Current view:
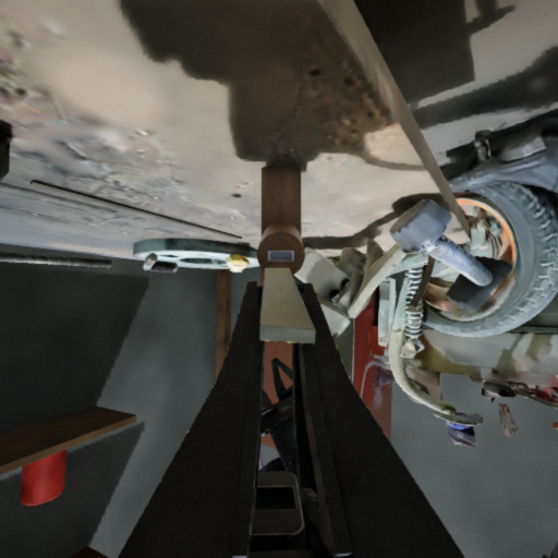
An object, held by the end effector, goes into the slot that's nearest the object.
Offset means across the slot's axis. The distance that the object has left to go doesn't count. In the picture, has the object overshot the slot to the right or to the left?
It has overshot to the left.

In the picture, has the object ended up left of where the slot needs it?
Yes

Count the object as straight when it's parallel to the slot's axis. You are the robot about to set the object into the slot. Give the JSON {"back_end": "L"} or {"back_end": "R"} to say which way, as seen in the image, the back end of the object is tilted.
{"back_end": "R"}

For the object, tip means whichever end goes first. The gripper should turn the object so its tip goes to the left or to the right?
So the tip goes to the right.

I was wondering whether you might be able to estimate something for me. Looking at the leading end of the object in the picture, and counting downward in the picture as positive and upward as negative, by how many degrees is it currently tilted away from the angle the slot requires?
+2°

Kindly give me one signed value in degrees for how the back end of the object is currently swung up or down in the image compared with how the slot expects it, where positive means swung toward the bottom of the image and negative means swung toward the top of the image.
-2°

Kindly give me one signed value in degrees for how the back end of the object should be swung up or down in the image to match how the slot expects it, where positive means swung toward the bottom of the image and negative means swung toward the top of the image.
+2°

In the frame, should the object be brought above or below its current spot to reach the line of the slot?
Below

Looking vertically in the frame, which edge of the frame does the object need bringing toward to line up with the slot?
The bottom edge

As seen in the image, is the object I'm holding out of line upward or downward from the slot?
upward
